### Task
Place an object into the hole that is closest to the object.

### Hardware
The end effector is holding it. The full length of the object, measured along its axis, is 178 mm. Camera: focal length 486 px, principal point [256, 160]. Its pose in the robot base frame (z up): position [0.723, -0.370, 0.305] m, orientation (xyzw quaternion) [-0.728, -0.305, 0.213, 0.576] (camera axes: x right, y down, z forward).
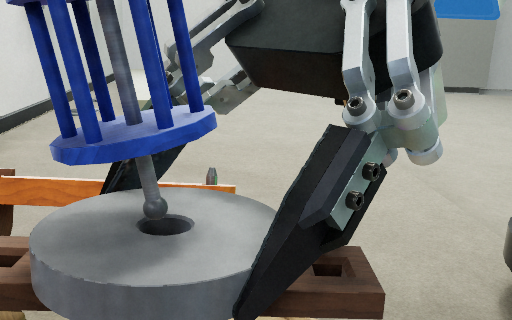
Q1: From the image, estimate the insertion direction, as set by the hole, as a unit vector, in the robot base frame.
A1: [0.00, 0.00, -1.00]

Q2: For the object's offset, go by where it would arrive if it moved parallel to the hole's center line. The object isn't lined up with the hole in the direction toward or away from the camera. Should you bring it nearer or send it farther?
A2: Nearer

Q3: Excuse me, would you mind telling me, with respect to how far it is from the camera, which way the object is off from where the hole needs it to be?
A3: Too far from the camera

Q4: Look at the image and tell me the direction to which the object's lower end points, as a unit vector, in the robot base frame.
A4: [0.13, 0.17, -0.98]

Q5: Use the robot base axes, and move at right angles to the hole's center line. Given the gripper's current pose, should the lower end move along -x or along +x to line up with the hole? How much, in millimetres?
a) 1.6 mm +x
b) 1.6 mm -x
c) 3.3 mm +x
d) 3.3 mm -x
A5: c

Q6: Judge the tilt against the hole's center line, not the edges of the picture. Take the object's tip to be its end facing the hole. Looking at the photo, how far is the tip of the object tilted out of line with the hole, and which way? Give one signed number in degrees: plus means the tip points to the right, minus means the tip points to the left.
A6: 12°

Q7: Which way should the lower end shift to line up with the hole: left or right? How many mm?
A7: 2.3 mm right

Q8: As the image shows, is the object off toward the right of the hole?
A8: No

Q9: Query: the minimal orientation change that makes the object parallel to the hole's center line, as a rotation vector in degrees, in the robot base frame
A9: [-10, 7, 0]
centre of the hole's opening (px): [165, 224]
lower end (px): [158, 218]
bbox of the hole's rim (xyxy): [137, 214, 192, 235]
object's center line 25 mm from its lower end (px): [140, 145]
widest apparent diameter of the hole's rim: 55 px
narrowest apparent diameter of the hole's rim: 20 px
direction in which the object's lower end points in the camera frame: [0.17, 0.95, 0.28]
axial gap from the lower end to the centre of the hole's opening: 1.0 mm
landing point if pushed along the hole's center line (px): [158, 221]
